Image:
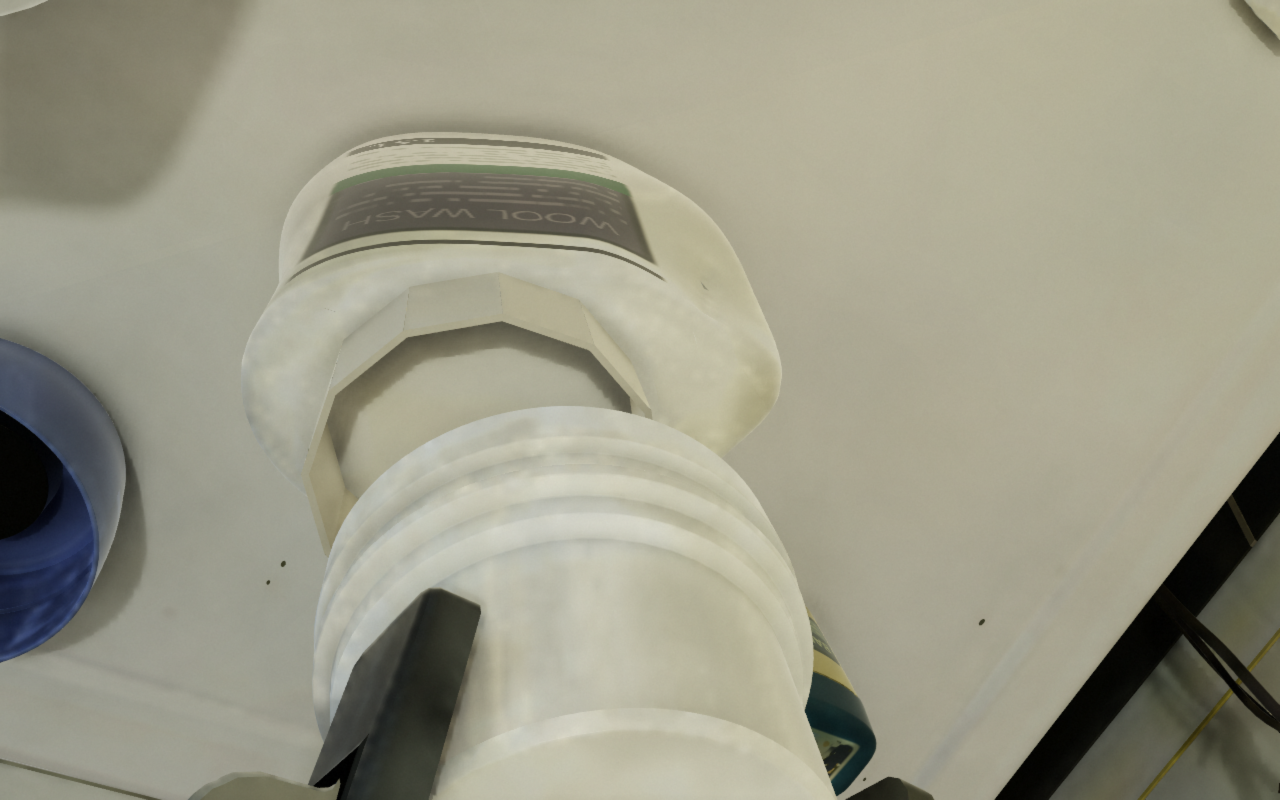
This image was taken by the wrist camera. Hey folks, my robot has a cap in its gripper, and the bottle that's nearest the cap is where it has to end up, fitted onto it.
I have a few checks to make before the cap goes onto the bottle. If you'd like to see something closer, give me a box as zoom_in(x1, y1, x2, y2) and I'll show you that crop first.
zoom_in(170, 50, 920, 800)
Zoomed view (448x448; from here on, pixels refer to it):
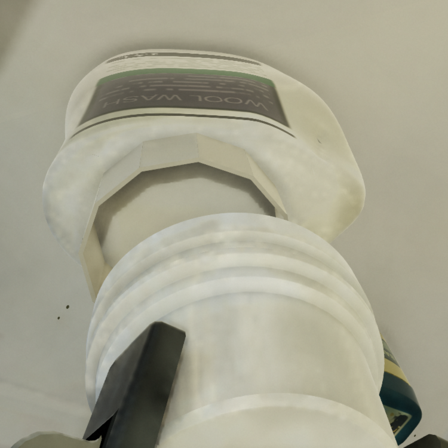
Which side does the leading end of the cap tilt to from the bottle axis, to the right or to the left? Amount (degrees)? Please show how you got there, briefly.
Leading end at [232, 329]
30 mm back along its center line: [242, 403]
If it were straight, that would be at [242, 404]
The difference has a component of 0.5 px to the left
At about 4.33 px/mm, that's 0.5 / 4.33 = 0.1 mm
Its back end leans asin(0.1 / 30) = 0° that way
Answer: 0°
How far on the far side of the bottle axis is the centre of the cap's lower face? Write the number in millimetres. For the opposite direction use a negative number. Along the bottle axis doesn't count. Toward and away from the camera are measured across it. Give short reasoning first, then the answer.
Leading end at [232, 329], bottle at [190, 258]
Gap along the axis ≈ 26.2 mm
Pushed straight on, it lands at [226, 282]
Its miss has a component of 26.9 px further from the camera
Scale that way ≈ 2.83 px/mm
Offset = 26.9 / 2.83 = 9.5 mm
Answer: 9.5
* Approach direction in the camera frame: [-0.15, -0.40, 0.91]
